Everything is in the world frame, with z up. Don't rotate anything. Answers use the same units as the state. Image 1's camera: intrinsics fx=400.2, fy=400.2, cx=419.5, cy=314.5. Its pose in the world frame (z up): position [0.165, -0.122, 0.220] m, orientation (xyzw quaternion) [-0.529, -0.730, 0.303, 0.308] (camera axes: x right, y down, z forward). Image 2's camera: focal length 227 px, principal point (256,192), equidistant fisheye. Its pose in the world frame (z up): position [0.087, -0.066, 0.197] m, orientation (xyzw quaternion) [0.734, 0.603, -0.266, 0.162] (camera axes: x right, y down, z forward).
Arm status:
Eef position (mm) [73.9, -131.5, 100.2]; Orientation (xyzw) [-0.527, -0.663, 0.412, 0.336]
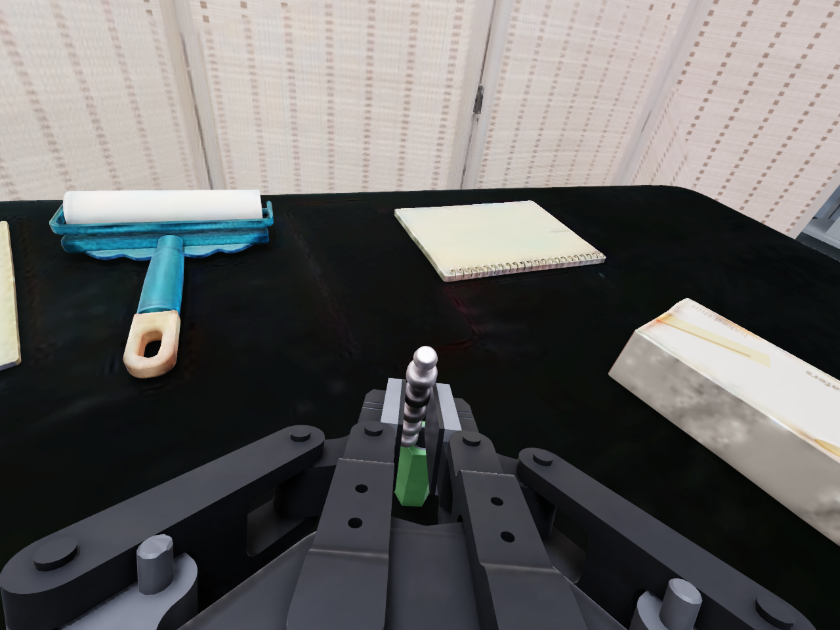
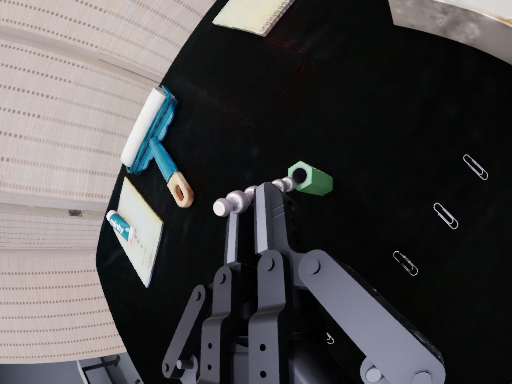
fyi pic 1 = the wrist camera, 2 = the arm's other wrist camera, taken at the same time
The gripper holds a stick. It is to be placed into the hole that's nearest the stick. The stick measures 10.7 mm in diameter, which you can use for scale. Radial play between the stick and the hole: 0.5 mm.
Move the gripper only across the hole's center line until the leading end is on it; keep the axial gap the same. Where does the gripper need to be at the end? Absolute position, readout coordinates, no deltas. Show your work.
Now at [73.9, -131.5, 100.2]
Move by [-4.6, 7.8, 0.0]
x: 73.9 - 4.6 = 69.3
y: -131.5 + 7.8 = -123.7
z: 100.2 + 0.0 = 100.2
Answer: [69.3, -123.7, 100.2]

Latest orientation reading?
[-0.527, -0.663, 0.412, 0.336]
